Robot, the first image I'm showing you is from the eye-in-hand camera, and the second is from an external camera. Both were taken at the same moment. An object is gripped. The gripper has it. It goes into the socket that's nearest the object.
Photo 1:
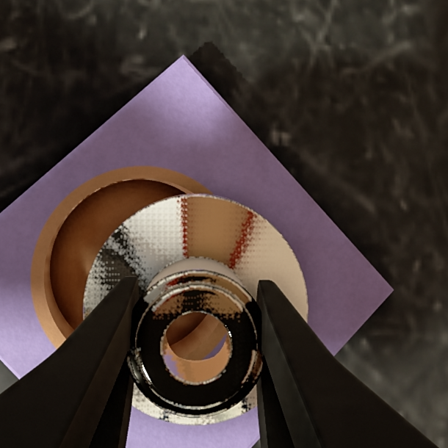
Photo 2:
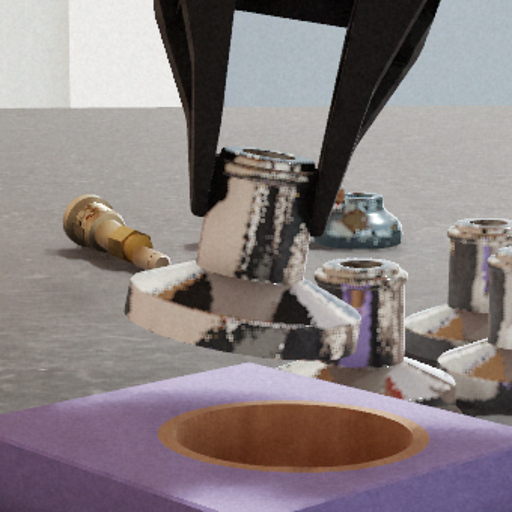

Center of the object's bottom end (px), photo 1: [196, 301]
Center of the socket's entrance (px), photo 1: [142, 272]
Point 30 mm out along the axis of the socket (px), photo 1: [149, 289]
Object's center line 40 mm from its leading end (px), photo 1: [195, 343]
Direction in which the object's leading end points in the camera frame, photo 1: [-0.03, 0.10, 0.99]
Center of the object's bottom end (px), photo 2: [239, 328]
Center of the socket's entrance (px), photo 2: [292, 433]
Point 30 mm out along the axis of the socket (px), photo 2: [293, 311]
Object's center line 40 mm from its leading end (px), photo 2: [267, 166]
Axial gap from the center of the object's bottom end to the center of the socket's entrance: 24.9 mm
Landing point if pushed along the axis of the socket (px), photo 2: [239, 428]
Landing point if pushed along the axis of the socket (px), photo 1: [183, 285]
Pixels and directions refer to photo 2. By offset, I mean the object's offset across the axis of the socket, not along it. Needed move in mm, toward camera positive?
3.9 mm
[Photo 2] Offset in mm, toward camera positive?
-3.9 mm
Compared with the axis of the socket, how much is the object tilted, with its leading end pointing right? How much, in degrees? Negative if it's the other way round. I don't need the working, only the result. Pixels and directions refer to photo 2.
-9
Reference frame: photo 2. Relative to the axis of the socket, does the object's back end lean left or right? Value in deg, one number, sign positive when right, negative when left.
+9
